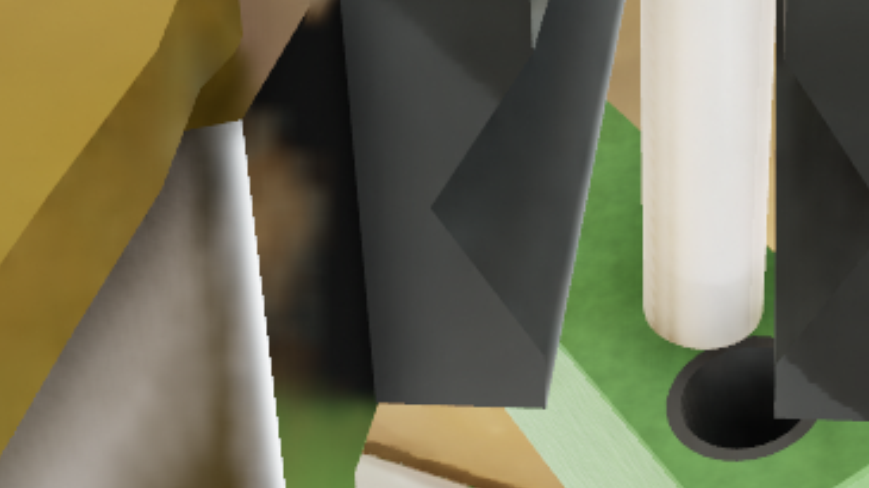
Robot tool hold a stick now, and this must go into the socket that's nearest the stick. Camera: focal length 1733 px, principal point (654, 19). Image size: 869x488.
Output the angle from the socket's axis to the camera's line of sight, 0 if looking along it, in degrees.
43°

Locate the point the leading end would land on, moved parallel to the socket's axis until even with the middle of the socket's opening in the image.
(706, 323)

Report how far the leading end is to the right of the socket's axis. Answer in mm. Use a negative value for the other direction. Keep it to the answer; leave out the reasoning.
-2

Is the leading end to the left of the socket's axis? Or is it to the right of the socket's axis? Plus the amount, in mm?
left, 2 mm

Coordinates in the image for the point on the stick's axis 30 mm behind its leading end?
(707, 46)

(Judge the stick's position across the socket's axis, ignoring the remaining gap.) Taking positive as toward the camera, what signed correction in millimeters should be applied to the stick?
+10 mm

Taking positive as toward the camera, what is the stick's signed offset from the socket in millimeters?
-10 mm

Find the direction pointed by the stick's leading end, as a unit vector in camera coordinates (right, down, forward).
[0.00, 0.83, 0.56]

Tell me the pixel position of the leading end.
(703, 311)

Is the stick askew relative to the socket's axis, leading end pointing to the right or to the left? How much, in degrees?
left, 12°

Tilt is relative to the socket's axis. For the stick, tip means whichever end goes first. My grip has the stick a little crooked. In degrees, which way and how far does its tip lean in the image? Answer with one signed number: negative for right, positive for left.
12°

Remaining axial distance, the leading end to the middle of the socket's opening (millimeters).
2 mm

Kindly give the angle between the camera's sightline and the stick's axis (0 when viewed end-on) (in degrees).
46°

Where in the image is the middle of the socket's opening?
(745, 396)

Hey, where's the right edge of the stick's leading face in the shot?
(761, 304)

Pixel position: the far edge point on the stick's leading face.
(692, 271)
